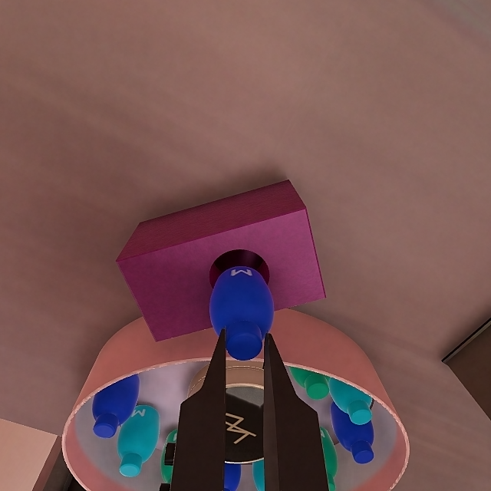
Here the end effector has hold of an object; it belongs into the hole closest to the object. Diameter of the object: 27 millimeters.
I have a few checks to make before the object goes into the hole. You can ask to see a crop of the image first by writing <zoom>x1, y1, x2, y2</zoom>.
<zoom>170, 220, 320, 370</zoom>
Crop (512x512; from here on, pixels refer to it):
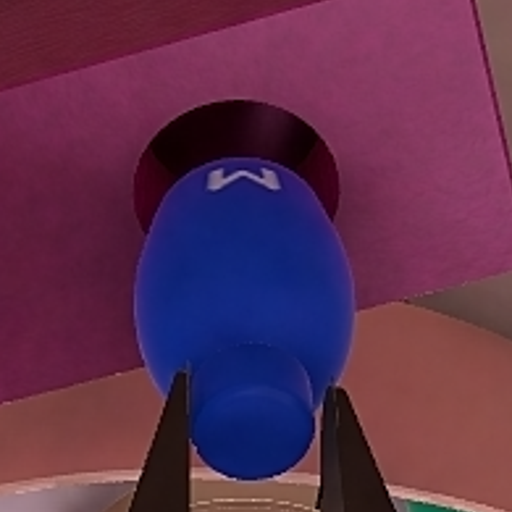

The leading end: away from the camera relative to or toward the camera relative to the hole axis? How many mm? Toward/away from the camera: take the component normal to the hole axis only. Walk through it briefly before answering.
Leading end at (239, 228), hole at (236, 193)
Gap along the axis ≈ 1.2 mm
Pushed straight in, it lands at (239, 224)
Its miss has a component of 30.9 px away from the camera
Scale that way ≈ 6.42 px/mm
Offset = 30.9 / 6.42 = 4.8 mm
So: away, 4.8 mm

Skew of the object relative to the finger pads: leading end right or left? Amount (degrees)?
0°
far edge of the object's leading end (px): (243, 300)
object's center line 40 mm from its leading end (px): (252, 429)
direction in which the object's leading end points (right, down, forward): [-0.05, -0.42, 0.90]
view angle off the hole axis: 30°
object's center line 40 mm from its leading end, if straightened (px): (251, 427)
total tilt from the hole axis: 1°
